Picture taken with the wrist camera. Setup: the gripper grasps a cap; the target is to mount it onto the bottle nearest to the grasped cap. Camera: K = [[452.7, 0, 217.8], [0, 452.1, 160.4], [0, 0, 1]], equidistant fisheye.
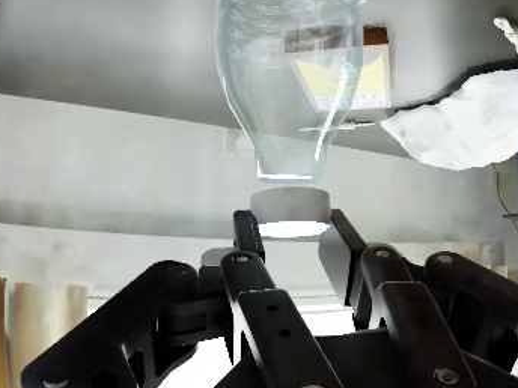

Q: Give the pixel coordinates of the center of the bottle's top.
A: [291, 178]

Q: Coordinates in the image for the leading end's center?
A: [290, 197]

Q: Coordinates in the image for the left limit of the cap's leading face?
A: [250, 199]

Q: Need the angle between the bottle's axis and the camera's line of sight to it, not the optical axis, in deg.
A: 80°

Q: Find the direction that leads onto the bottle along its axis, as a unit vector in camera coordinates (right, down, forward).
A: [0.03, -0.98, 0.22]

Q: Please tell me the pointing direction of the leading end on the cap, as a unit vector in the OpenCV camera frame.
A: [0.02, -0.94, 0.33]

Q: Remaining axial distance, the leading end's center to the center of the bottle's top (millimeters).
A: 7.1 mm

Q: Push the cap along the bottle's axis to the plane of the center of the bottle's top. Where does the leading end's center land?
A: [290, 178]

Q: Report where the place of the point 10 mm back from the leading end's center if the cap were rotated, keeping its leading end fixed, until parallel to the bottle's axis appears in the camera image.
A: [289, 224]

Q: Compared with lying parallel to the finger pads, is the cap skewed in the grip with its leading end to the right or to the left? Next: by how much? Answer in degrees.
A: right, 1°

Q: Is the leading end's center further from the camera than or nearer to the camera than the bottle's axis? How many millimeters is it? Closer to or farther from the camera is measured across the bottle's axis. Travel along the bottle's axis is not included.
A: Hard to tell from this view: probably between 3.0 mm nearer and 11.0 mm further. A closer look or another angle would help.

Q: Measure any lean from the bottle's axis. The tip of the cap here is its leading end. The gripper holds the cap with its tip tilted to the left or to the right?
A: The tip is tilted to the left.

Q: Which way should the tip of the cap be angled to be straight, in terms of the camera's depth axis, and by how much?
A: Toward the camera, 7°

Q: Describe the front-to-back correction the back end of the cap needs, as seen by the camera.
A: Leaning away from the camera
